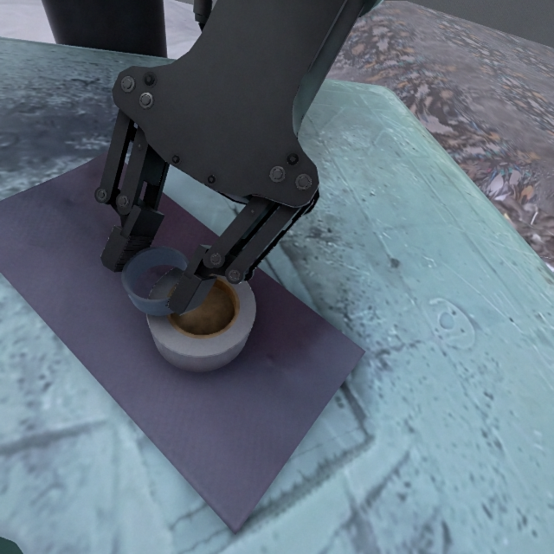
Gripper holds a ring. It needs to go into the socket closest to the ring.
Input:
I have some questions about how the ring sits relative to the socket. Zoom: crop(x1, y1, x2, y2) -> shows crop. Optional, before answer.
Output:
crop(10, 130, 310, 430)
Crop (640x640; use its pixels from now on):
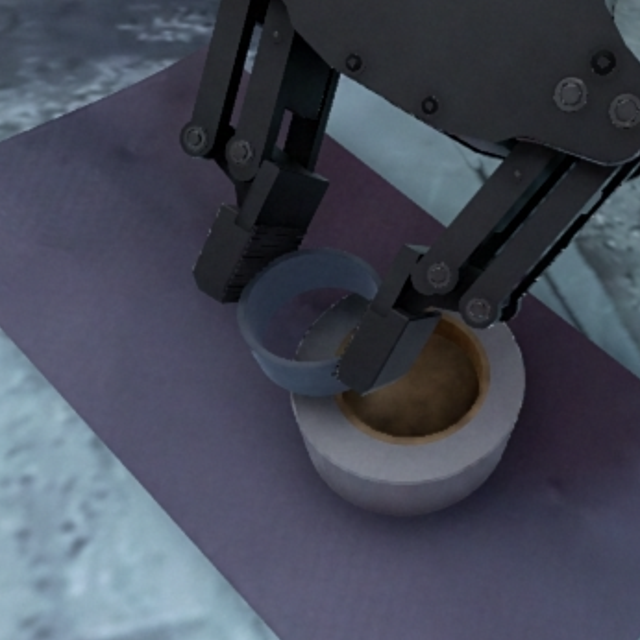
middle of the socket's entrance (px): x=413, y=371
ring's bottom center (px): x=325, y=336
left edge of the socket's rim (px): x=338, y=380
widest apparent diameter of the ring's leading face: 138 px
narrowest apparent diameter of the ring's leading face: 112 px
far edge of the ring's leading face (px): x=322, y=282
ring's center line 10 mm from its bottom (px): x=318, y=314
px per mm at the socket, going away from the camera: 3.8
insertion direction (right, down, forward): [-0.23, 0.53, 0.82]
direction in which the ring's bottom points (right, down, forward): [-0.18, 0.49, 0.85]
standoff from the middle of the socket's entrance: 3.1 mm
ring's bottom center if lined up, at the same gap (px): x=413, y=365
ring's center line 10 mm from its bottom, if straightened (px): x=320, y=312
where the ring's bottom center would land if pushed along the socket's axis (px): x=326, y=342
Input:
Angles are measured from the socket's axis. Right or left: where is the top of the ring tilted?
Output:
left
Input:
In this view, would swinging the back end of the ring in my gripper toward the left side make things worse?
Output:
Yes
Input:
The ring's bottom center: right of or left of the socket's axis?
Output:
left
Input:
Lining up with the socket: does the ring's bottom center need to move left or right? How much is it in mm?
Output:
right, 18.6 mm
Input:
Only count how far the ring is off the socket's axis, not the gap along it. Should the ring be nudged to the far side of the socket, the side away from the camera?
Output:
No
